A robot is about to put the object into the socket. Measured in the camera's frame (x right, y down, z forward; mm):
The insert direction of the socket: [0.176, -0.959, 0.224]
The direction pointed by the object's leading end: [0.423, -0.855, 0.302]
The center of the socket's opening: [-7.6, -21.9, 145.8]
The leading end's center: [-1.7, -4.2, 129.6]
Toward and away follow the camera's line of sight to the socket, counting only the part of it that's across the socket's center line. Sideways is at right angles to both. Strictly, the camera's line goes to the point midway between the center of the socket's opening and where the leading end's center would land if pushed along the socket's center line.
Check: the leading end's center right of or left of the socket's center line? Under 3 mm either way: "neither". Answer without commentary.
Right

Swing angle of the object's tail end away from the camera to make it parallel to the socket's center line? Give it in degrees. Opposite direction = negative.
+4

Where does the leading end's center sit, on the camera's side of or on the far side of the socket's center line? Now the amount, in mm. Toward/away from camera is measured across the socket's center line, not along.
Camera's side, 12.6 mm

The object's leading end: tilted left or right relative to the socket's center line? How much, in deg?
Right, 15°
